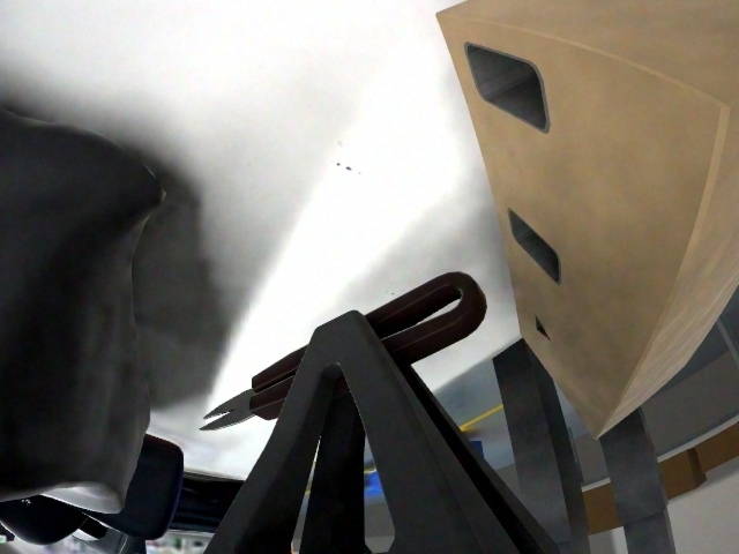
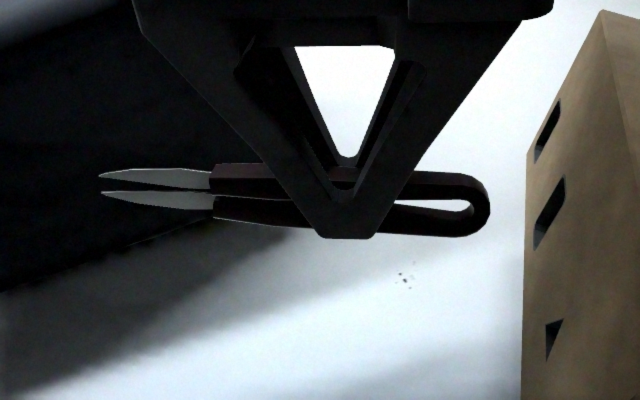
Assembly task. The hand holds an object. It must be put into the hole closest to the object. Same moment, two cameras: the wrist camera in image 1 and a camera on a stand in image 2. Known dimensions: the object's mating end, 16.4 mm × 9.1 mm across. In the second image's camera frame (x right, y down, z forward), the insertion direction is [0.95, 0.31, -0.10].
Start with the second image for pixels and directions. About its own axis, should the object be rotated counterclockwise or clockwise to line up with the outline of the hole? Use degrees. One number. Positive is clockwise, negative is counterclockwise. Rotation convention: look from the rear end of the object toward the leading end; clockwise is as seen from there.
7
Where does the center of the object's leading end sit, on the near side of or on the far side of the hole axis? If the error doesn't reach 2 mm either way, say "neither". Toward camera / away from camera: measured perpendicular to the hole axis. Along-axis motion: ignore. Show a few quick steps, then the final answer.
The second image: leading end at x=489, y=207, hole at x=548, y=213
The first image: leading end at x=481, y=289, hole at x=534, y=245
Let g be the gap along the axis, d the offset away from the second image's camera, and s the offset downward in the second image
s ≈ 3.3 mm
In the second image it looks 14.2 mm out along the axis: 0.97 g + 0.26 d = 14.2
In the first image it looks 2.1 mm across the axis (down is positive): -0.95 d - 0.31 s = 2.1
Solving: g = 15.5 mm, d = -3.3 mm
Final answer: Near side
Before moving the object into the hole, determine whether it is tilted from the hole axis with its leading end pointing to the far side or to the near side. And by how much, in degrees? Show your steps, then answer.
If it were straight, the object would be seen about 80° from end-on
It's seen about 79° from end-on
Its rear end leans 80 - 79 = 1° to the near side, so its leading end points to the far side
Final answer: Far side, 1°
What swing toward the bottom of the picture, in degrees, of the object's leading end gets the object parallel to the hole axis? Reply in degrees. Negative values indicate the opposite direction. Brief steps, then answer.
Leading end at x=489, y=207
50 mm back along its center line: x=299, y=196
If it were straight, that would be at x=308, y=150
The difference has a component of 46.1 px toward the bottom of the picture
At about 3.7 px/mm, that's 46.1 / 3.7 = 12.5 mm
Its rear end leans asin(12.5 / 50) = 14° that way, so its leading end points toward the top of the picture
Final answer: 14
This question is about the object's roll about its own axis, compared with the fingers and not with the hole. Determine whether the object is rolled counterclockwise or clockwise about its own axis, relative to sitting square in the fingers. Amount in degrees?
Counterclockwise, 6°
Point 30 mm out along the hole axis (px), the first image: x=425, y=313
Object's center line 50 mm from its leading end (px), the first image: x=317, y=372
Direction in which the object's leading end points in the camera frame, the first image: [0.82, -0.47, -0.32]
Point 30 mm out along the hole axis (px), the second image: x=438, y=178
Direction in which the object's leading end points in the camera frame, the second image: [0.99, 0.06, -0.10]
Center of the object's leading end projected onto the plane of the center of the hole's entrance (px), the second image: x=547, y=226
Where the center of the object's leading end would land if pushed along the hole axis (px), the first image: x=533, y=256
